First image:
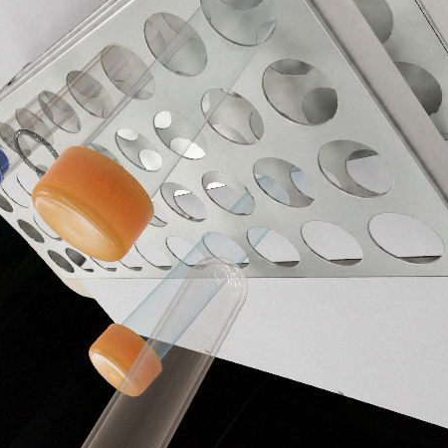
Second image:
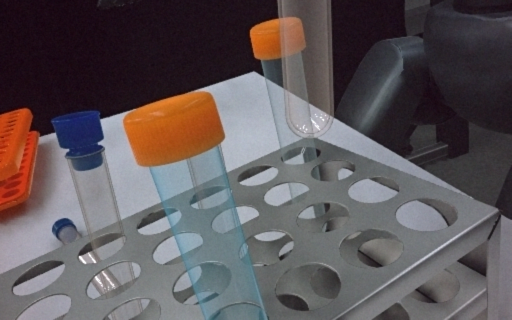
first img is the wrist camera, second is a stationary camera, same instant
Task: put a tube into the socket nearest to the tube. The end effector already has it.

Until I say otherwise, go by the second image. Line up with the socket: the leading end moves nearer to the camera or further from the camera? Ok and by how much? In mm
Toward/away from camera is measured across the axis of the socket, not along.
Nearer, 1 mm
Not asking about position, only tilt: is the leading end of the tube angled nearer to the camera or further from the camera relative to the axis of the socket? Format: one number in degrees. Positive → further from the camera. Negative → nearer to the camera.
-5.4
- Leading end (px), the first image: [229, 265]
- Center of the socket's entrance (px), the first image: [283, 183]
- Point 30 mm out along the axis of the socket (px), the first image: [227, 266]
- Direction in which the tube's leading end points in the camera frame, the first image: [0.50, -0.69, 0.52]
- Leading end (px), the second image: [310, 137]
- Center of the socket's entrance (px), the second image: [322, 216]
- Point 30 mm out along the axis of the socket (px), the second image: [309, 138]
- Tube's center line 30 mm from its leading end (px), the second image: [306, 40]
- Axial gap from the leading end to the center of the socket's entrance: 30 mm
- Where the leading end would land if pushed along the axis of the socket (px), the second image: [323, 215]
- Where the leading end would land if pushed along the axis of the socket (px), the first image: [284, 182]
